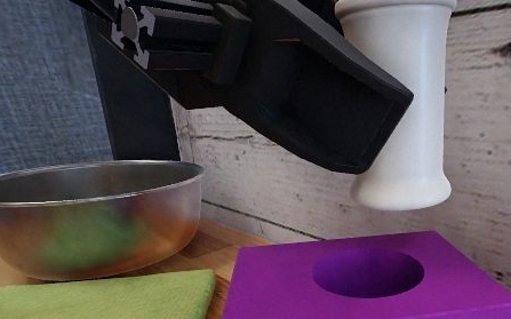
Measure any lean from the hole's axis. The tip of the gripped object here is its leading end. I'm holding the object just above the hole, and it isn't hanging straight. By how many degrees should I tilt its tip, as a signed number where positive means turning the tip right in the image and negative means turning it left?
-2.6°
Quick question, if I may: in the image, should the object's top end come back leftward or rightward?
It should come back 2.6° rightward.
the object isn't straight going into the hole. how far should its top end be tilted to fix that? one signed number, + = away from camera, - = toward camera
+2.5°
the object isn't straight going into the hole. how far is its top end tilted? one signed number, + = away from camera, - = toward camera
-2.5°
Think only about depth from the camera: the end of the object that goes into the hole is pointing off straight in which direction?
Away from the camera
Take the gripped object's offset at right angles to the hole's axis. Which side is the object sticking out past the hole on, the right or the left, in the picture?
right
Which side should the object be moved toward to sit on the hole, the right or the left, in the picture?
left
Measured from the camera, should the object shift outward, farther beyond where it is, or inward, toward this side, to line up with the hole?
Inward
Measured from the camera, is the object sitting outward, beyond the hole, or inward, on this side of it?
Outward
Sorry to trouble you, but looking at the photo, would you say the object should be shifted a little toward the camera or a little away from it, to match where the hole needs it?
toward
